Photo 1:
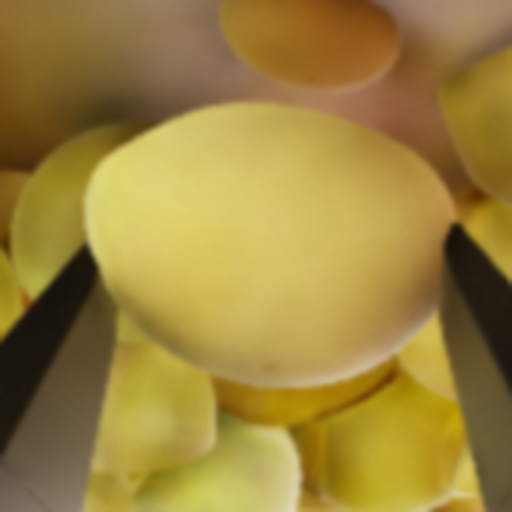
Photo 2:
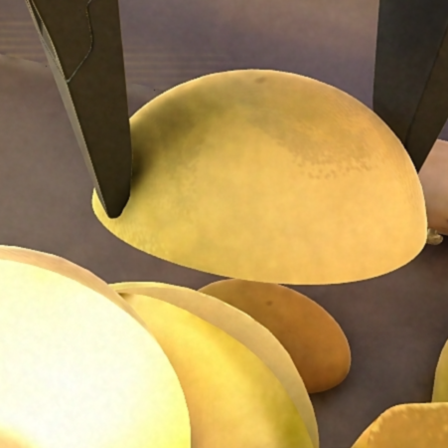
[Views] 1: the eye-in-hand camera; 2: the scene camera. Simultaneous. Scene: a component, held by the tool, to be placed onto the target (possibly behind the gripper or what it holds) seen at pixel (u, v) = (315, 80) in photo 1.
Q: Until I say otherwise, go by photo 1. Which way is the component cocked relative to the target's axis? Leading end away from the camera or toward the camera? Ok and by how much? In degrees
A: away, 18°
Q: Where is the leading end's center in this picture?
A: (275, 227)
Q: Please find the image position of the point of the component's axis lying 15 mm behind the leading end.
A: (278, 296)
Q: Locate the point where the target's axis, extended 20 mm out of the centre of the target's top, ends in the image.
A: (322, 171)
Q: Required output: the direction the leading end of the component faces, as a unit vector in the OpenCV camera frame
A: [-0.03, -0.69, 0.73]
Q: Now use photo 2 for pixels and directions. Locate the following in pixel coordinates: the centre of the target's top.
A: (273, 305)
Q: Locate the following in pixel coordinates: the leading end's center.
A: (258, 214)
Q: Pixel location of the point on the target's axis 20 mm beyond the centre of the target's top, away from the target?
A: (290, 244)
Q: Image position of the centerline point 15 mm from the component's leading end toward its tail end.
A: (264, 148)
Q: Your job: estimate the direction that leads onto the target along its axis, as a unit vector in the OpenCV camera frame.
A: [-0.16, 0.69, 0.70]
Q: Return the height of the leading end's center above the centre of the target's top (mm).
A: 31 mm
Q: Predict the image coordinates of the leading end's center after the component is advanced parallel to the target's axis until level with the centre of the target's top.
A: (234, 310)
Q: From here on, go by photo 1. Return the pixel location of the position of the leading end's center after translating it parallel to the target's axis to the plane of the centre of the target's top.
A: (268, 83)
